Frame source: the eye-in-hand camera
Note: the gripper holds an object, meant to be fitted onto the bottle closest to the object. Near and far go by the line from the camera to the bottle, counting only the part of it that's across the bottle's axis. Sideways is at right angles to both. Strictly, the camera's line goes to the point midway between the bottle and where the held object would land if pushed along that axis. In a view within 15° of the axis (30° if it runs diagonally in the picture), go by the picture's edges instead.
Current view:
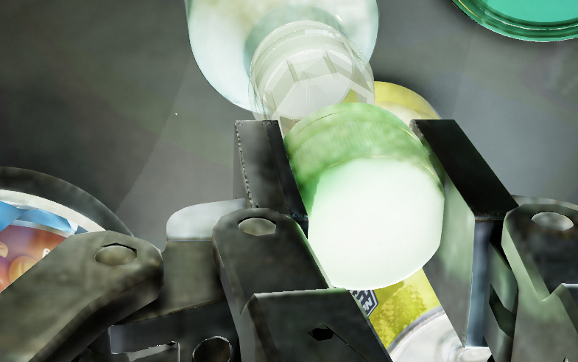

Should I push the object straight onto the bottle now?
No. Tilt the object's tail end 4 degrees towards the camera, pivoting on its leading end. Then slide it straight on.
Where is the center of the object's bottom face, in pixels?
[346, 169]
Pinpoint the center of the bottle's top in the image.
[326, 124]
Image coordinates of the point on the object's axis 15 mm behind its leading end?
[364, 216]
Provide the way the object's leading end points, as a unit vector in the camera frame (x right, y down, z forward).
[-0.04, -0.40, 0.91]
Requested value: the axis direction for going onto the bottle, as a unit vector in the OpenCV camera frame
[-0.02, -0.33, 0.94]
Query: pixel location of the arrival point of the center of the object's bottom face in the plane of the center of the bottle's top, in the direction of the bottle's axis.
[326, 123]
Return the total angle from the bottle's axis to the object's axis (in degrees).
4 degrees
